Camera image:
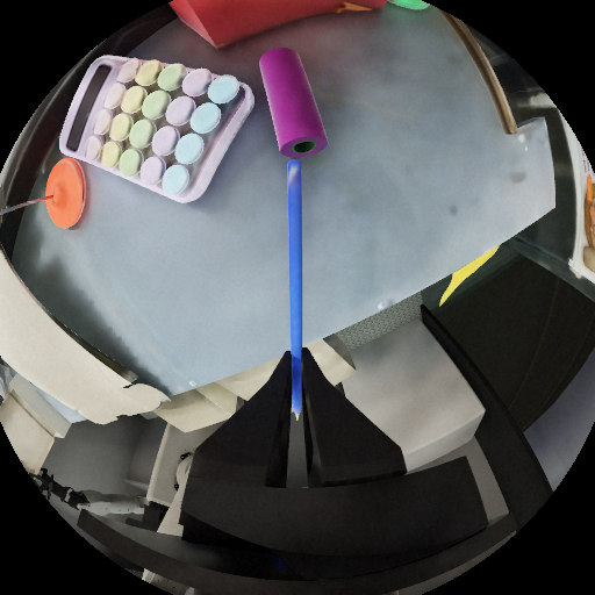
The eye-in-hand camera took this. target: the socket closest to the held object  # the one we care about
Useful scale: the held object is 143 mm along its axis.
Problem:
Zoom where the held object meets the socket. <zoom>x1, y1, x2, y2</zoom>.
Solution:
<zoom>200, 100, 330, 230</zoom>
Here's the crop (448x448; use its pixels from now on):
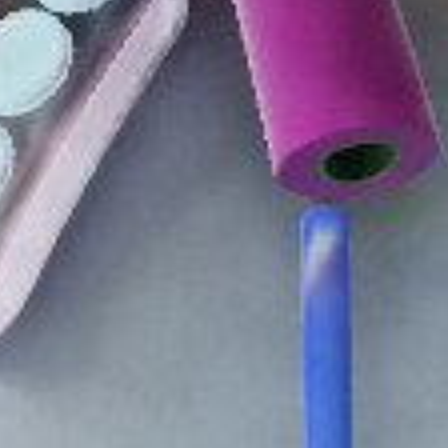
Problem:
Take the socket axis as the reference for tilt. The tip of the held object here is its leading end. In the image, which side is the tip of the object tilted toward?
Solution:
Right
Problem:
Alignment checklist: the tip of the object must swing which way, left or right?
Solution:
left
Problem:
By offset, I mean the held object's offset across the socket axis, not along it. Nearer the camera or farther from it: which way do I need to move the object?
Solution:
Farther from it.
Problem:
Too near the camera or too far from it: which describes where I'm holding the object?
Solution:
Too near the camera.
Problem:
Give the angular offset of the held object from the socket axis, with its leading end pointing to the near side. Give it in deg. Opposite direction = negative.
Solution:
7.4
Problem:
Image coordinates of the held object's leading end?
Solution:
(326, 205)
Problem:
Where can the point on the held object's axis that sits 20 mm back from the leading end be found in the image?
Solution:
(327, 367)
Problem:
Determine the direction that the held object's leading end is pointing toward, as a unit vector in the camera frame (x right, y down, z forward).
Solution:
[-0.01, -0.94, -0.35]
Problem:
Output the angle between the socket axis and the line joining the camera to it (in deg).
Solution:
64.5°
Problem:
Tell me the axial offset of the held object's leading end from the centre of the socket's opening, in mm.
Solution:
6.7 mm
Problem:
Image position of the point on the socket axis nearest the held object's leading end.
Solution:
(370, 209)
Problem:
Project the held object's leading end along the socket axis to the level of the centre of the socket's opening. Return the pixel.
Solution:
(314, 158)
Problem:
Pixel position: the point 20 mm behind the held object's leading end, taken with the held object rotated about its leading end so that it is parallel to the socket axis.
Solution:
(361, 361)
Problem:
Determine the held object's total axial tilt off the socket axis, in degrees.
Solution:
13.9°
